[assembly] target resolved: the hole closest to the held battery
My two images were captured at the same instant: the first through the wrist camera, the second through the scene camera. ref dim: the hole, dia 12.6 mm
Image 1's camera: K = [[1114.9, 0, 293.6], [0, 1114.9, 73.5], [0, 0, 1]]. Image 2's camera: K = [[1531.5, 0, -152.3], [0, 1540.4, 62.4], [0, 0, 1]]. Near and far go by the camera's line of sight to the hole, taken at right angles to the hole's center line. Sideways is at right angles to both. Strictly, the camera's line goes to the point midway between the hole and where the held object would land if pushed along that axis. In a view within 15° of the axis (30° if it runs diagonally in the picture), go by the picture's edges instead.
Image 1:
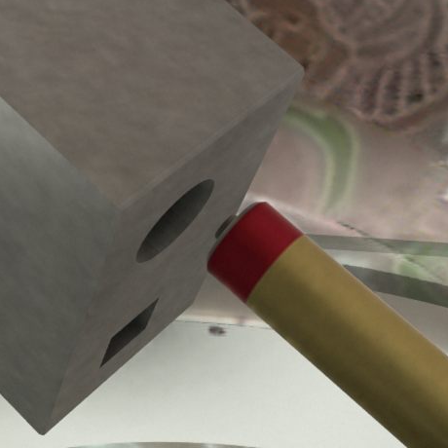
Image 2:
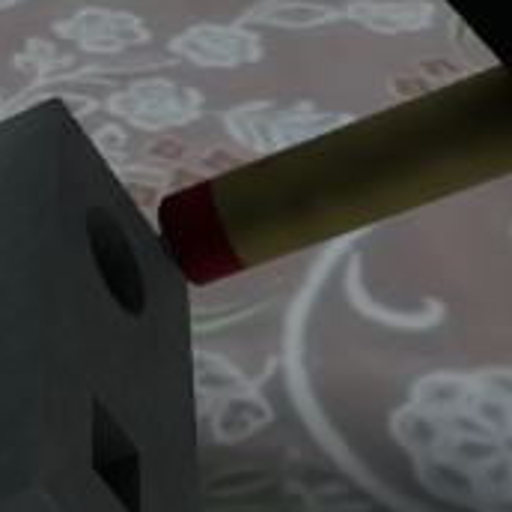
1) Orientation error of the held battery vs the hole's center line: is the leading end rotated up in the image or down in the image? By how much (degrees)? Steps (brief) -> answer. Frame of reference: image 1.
Leading end at (224,225)
30 mm back along its center line: (431,404)
If it were straight, that would be at (426,410)
The difference has a component of 7.8 px up in the image
At about 9.4 px/mm, that's 7.8 / 9.4 = 0.8 mm
Its tail end leans asin(0.8 / 30) = 2° that way, so its leading end points down in the image
=> Down, 2°
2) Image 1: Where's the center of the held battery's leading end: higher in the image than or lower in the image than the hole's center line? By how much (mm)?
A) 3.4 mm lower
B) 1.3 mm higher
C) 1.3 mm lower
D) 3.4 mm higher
D
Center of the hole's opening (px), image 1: (175,221)
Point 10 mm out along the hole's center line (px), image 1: (239,279)
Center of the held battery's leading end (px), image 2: (166,247)
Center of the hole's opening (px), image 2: (116,260)
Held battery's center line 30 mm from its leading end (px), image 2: (439,144)
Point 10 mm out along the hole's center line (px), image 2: (200,226)
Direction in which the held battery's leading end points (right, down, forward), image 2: [-0.83, 0.39, 0.40]
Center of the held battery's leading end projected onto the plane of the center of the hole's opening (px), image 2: (127,262)
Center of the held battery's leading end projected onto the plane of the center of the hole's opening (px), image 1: (195,198)
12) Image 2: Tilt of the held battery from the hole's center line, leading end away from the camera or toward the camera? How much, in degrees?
Toward, 1°
